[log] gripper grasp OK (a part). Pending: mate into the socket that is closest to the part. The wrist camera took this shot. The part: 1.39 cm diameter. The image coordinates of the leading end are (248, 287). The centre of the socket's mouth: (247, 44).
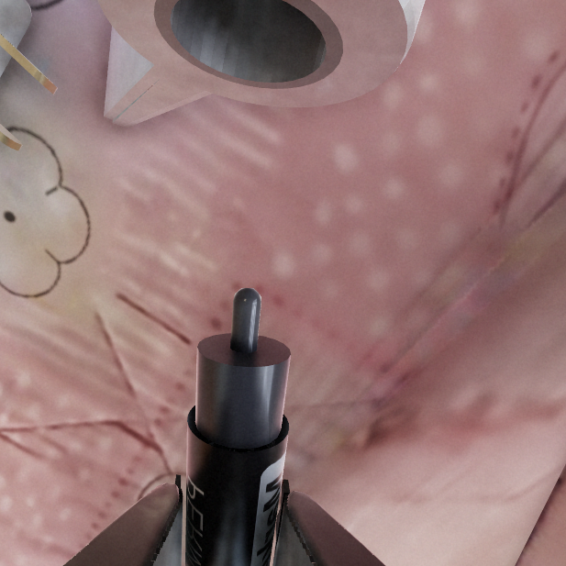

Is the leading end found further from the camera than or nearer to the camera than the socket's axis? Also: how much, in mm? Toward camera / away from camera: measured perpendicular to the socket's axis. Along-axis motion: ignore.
2.5 mm nearer
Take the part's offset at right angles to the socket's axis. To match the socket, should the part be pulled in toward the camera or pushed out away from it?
Pushed out
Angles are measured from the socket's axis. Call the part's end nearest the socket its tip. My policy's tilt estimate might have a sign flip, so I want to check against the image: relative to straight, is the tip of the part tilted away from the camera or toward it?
The tip is tilted toward the camera.
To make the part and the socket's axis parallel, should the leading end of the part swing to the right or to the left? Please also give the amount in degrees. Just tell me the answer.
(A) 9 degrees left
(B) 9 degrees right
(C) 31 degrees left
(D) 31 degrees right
B
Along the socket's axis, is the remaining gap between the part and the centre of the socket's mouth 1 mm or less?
No
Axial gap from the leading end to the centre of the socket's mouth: 23.8 mm
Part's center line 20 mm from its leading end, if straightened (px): (213, 433)
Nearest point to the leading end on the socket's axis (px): (202, 275)
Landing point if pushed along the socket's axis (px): (306, 42)
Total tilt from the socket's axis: 10 degrees
